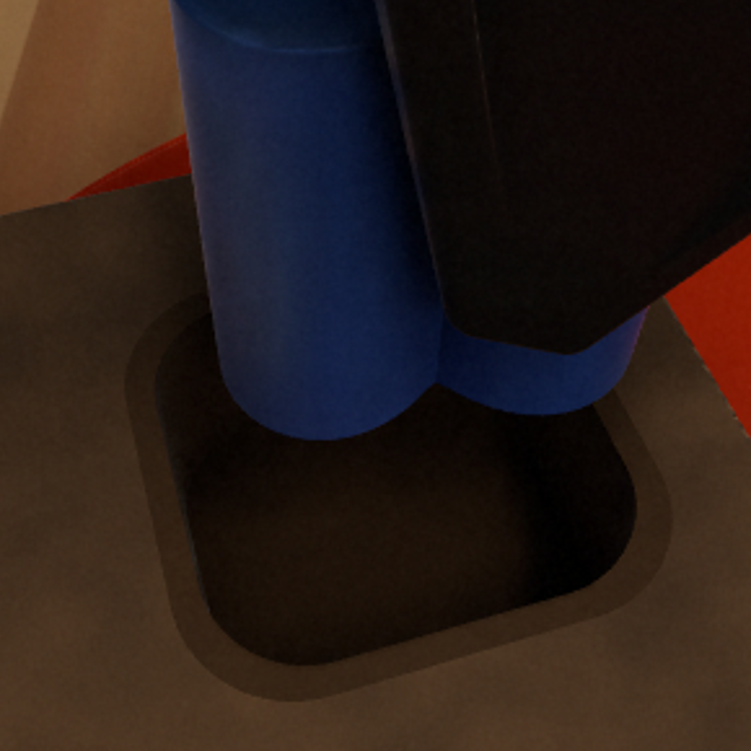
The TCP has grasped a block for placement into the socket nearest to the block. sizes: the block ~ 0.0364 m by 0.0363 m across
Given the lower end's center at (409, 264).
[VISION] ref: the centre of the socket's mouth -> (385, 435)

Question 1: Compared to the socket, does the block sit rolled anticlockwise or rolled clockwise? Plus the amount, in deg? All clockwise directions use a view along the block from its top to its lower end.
Clockwise, 9°
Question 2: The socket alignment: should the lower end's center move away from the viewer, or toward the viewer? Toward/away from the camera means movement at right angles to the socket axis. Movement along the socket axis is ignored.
Toward
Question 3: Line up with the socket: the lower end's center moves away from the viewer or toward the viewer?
Toward
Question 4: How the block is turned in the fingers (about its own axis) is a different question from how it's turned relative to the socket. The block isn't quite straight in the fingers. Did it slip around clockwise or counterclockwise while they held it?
It slipped around clockwise, 6 degrees.
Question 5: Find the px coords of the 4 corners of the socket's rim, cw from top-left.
(137, 327), (508, 239), (675, 562), (223, 694)
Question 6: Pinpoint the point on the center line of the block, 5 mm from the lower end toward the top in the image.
(412, 226)
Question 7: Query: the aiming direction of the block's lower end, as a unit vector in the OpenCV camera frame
[-0.01, 0.61, 0.79]
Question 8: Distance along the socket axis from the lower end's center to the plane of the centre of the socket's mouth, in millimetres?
5.4 mm
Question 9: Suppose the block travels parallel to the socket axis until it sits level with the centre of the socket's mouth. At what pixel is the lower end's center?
(408, 301)
